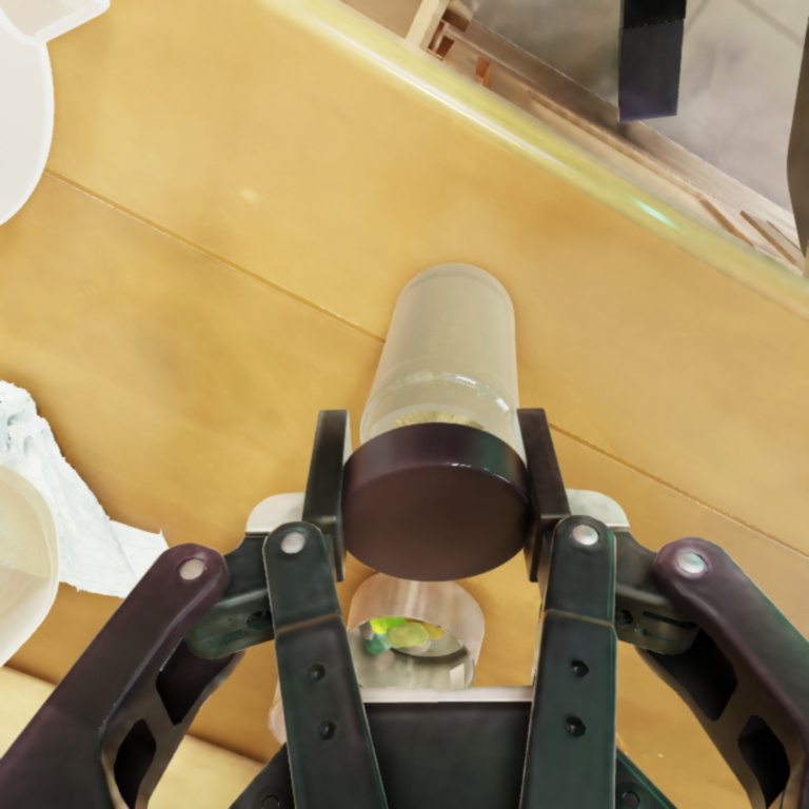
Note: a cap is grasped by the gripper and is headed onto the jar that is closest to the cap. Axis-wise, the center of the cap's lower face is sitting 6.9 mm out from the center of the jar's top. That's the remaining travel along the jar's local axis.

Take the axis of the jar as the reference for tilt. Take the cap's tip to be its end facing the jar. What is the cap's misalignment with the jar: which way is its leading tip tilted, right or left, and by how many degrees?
Left, 6.9 degrees
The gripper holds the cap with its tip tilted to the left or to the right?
The tip is tilted to the left.
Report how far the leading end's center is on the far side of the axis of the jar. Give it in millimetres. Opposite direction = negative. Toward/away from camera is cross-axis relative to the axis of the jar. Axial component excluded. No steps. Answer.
-0.1
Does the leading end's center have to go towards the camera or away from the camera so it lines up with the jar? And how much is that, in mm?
away, 0.1 mm
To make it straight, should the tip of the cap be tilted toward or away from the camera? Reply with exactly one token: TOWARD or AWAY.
AWAY
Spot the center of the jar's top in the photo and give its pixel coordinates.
(436, 469)
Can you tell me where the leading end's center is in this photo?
(433, 487)
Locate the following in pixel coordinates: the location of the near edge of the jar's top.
(443, 403)
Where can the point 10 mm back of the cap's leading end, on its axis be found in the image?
(434, 522)
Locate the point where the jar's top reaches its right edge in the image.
(515, 479)
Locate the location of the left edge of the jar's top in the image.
(357, 460)
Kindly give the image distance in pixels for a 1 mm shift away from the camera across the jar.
3.2
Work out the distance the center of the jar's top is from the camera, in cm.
16.1 cm
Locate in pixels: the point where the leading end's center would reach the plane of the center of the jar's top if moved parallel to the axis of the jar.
(435, 469)
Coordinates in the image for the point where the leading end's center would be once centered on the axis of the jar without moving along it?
(434, 488)
